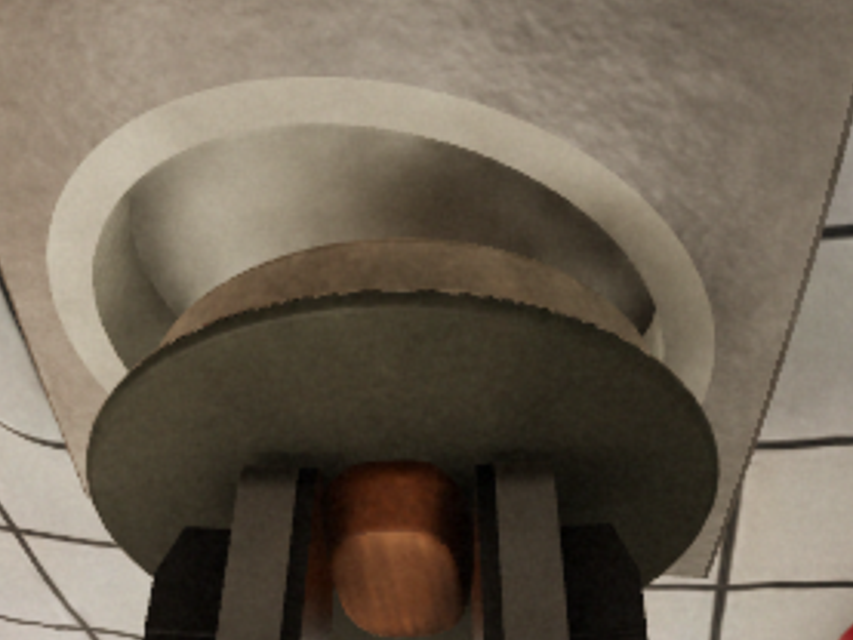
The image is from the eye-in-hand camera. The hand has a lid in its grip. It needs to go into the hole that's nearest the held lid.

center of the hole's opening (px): (369,348)
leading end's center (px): (403,412)
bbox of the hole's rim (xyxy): [93, 125, 662, 507]
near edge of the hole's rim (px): (411,133)
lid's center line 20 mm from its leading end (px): (399,582)
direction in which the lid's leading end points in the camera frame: [0.06, -0.61, 0.79]
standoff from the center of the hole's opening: 8 mm
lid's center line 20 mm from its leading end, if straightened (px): (366,581)
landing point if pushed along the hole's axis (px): (415,355)
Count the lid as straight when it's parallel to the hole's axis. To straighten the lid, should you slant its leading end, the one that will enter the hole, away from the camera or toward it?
toward
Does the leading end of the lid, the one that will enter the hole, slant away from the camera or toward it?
away
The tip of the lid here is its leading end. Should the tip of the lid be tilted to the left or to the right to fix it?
The tip should be tilted to the right.
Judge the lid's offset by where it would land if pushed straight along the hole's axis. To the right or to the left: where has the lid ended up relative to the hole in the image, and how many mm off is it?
To the right, 5 mm
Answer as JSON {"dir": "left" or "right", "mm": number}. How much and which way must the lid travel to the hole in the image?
{"dir": "left", "mm": 5}
